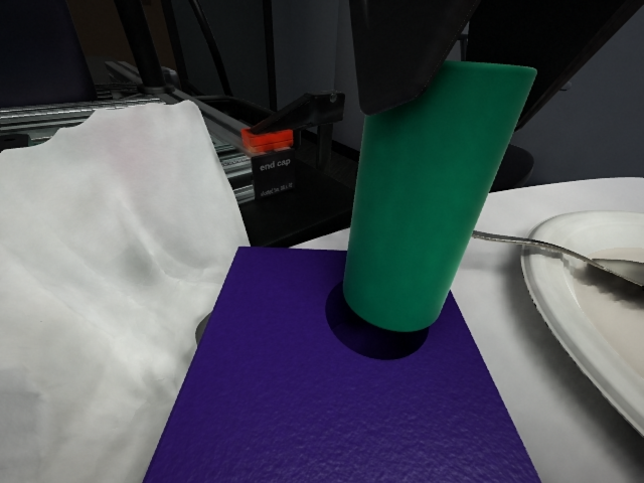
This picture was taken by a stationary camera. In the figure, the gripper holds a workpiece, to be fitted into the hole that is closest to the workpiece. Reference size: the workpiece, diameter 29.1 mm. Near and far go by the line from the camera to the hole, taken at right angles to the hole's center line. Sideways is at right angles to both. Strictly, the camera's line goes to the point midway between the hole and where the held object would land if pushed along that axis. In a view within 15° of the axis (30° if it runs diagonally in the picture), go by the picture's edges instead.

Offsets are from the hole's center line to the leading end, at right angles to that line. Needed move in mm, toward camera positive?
7 mm

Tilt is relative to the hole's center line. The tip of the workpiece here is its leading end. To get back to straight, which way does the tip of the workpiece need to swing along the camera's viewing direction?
Away from the camera

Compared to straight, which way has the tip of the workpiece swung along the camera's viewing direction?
Toward the camera
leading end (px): (390,294)
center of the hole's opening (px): (376,310)
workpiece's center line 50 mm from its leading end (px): (436,112)
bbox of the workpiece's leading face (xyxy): [342, 264, 440, 333]
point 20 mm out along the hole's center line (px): (389,258)
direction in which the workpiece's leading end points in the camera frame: [-0.06, 0.85, 0.53]
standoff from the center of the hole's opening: 2 mm
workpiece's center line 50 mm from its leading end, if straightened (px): (439,117)
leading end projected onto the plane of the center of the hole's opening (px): (389,297)
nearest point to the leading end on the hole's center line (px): (377,307)
